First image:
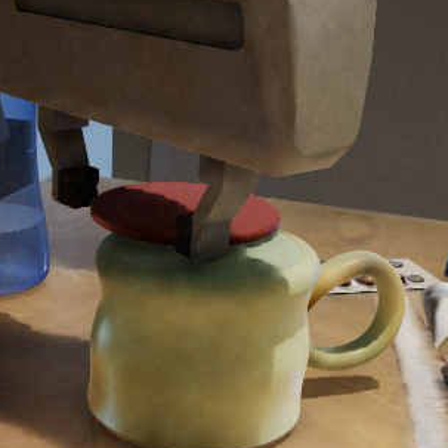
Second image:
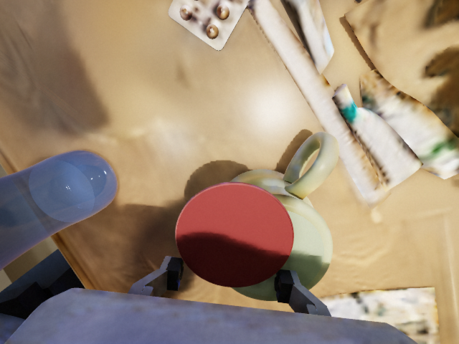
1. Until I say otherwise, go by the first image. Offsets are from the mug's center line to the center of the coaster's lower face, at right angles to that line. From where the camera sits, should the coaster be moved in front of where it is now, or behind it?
in front
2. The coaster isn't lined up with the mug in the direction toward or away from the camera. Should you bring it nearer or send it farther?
Nearer
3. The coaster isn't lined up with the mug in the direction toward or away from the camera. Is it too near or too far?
Too far
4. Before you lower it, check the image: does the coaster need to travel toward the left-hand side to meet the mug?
No
